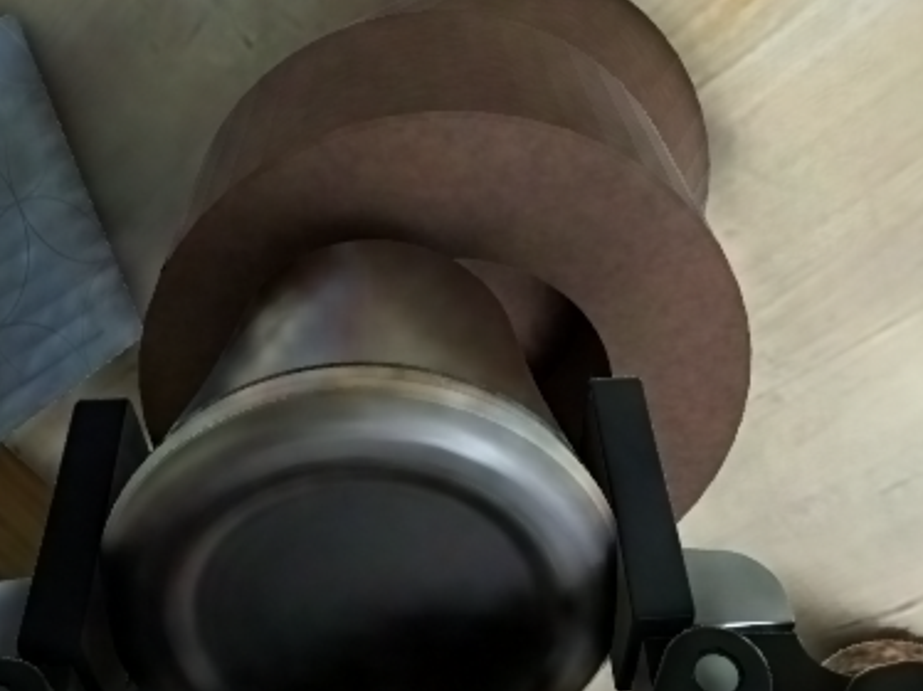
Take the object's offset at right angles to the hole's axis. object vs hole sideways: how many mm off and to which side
12.7 mm, left
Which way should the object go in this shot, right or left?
It should go right.
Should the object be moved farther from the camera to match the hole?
Yes
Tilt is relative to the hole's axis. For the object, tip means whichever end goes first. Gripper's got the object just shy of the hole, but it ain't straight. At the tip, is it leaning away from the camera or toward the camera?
Away
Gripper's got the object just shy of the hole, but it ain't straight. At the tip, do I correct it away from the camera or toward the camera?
Toward
